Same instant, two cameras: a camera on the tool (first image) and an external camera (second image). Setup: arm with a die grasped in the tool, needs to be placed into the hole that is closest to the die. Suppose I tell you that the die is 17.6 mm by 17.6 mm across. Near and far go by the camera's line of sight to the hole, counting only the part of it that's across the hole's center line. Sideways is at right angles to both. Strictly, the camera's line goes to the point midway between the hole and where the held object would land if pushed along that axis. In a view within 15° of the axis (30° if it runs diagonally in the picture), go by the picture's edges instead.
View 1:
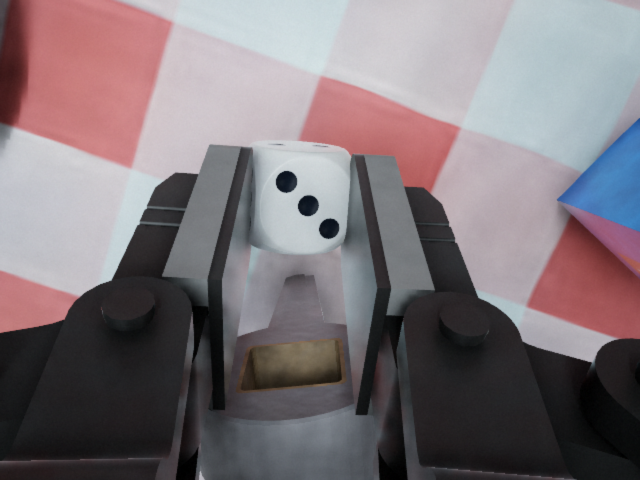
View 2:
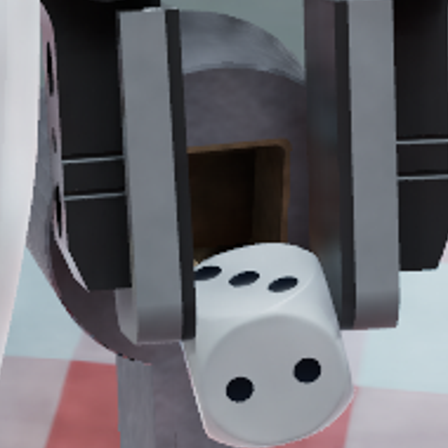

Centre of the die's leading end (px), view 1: [293, 242]
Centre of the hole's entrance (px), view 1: [292, 363]
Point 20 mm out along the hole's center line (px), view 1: [281, 264]
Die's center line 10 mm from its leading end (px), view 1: [296, 188]
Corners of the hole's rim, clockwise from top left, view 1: [250, 347], [338, 339], [342, 381], [239, 391]
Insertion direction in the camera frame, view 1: [0.10, 0.96, 0.24]
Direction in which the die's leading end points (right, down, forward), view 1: [-0.07, 0.96, 0.26]
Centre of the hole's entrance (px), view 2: [209, 219]
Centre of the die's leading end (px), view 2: [250, 311]
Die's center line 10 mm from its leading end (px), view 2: [263, 350]
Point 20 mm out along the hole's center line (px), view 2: [261, 293]
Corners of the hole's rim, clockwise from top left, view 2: [139, 158], [285, 143], [278, 279], [134, 295]
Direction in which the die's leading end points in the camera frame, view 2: [-0.18, -0.40, 0.90]
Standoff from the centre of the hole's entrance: 23.8 mm
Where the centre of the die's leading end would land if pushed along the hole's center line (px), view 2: [188, 223]
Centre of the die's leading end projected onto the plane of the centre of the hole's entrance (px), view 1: [306, 361]

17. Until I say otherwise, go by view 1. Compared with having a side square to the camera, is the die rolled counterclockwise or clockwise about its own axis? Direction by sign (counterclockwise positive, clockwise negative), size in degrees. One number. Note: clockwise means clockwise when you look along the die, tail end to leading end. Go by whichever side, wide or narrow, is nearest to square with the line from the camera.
14

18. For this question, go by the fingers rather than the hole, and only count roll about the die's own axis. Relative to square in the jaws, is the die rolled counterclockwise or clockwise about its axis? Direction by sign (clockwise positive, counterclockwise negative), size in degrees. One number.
-13

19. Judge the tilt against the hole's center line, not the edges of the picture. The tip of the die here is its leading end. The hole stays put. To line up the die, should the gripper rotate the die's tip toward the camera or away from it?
Rotate the tip 2° toward the camera.

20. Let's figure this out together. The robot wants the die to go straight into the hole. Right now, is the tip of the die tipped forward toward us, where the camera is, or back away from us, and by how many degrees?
Back away from us, 2 degrees.

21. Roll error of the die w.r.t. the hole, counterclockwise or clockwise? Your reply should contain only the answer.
Counterclockwise

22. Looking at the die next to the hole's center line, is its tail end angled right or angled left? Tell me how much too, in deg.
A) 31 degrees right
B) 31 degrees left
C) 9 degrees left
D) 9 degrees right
D

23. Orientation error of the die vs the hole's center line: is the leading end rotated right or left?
Left
